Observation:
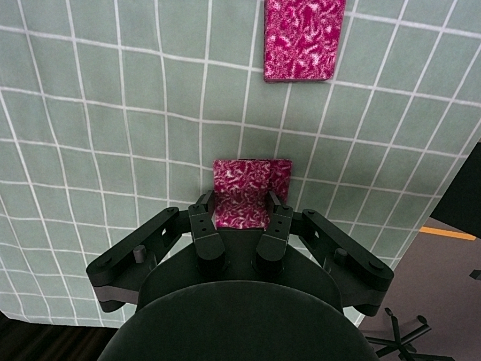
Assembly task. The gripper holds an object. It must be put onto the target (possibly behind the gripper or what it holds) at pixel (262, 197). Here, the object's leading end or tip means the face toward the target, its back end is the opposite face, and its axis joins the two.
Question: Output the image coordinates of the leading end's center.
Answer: [240, 199]
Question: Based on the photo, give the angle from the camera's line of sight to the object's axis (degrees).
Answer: 25°
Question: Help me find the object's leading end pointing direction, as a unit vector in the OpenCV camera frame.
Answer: [0.00, -0.29, 0.96]
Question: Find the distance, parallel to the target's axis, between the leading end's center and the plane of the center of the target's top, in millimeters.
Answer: Hard to tell at this size: probably 0 to 13 mm. A closer look would settle it.
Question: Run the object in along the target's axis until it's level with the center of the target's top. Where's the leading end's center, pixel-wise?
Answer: [240, 197]
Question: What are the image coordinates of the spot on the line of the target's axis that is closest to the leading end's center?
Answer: [262, 199]
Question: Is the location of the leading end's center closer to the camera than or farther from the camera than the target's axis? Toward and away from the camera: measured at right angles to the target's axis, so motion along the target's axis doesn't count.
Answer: Closer
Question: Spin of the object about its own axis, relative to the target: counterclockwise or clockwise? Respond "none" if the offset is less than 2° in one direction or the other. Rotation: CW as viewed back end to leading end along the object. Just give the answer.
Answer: none
